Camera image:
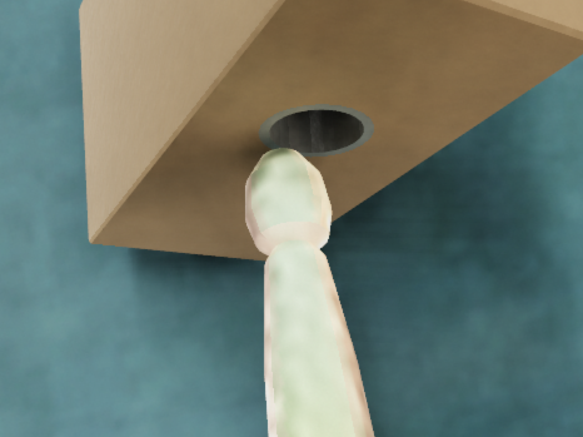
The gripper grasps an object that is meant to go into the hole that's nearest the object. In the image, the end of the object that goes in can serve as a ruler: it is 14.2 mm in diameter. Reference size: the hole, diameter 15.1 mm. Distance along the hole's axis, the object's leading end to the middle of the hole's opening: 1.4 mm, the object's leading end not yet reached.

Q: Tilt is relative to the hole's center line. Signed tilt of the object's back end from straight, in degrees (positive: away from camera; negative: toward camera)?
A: -10°
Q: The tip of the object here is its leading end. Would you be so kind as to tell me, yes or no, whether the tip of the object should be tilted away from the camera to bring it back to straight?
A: No
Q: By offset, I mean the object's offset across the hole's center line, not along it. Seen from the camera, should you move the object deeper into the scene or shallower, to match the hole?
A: Shallower
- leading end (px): [279, 151]
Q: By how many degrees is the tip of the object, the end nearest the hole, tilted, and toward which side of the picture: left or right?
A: 4° to the left
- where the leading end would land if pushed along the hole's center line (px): [278, 143]
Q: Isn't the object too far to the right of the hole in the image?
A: No
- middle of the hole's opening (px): [316, 132]
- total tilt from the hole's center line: 11°
